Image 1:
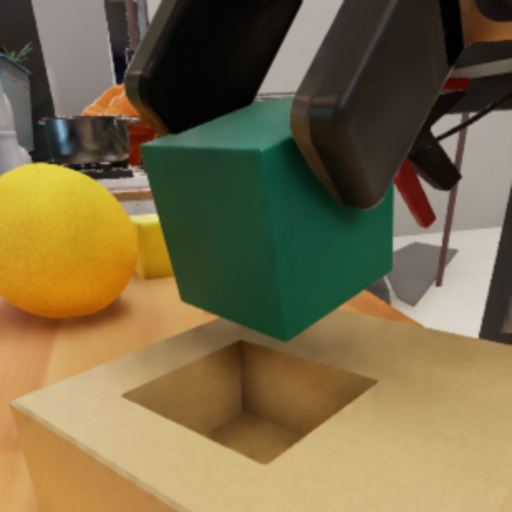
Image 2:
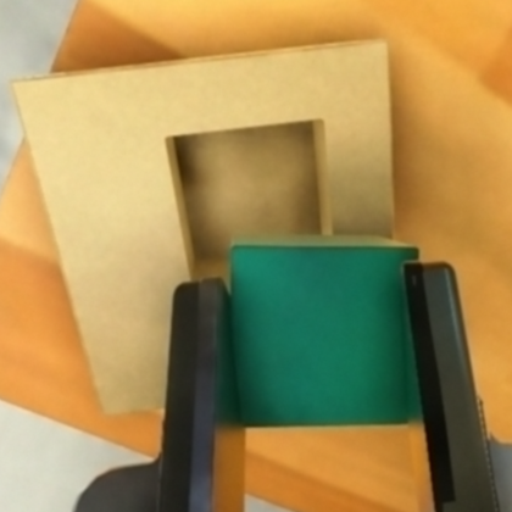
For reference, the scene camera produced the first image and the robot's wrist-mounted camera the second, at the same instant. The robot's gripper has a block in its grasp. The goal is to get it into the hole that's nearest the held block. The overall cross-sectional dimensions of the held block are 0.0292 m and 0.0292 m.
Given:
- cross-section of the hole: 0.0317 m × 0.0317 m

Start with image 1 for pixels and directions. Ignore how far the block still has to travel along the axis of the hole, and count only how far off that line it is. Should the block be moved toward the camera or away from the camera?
toward the camera

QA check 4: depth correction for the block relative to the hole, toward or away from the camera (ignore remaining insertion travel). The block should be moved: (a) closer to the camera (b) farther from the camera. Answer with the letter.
a

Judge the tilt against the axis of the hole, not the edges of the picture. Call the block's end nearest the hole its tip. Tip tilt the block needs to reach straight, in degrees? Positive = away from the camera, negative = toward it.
-9.9°

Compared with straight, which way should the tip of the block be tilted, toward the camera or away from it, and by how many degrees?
Toward the camera, 9.9°

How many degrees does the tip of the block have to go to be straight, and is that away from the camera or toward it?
9.9°, toward the camera

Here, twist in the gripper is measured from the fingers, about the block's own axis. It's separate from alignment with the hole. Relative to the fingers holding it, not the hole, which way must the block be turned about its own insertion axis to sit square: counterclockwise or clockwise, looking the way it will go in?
Counterclockwise

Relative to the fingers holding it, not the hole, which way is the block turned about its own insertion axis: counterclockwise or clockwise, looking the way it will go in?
Clockwise

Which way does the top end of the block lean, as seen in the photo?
Left

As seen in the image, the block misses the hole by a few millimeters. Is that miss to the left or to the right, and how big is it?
To the right, 5.9 mm

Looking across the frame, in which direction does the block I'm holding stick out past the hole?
To the right.

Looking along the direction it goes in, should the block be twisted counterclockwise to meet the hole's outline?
Yes.

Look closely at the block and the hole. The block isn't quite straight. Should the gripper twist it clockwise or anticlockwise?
anticlockwise
